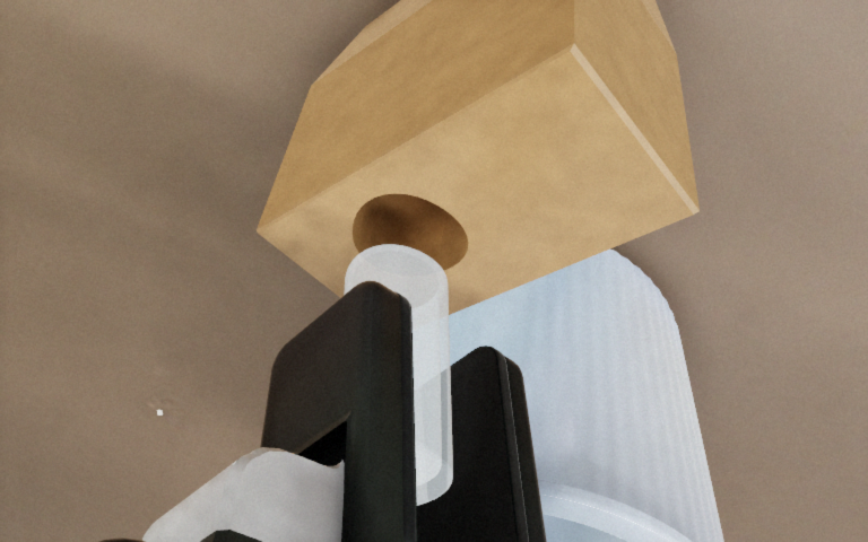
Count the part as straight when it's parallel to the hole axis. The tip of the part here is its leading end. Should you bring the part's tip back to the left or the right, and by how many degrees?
The right, 8°
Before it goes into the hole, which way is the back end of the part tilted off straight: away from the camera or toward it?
The back end is tilted 6° toward the camera.
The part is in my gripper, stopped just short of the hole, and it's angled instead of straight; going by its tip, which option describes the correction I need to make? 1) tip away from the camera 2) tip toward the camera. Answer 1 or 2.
2
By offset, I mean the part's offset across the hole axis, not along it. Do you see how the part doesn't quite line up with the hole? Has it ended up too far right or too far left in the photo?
It's ended up too far left.
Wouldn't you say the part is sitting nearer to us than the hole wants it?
No
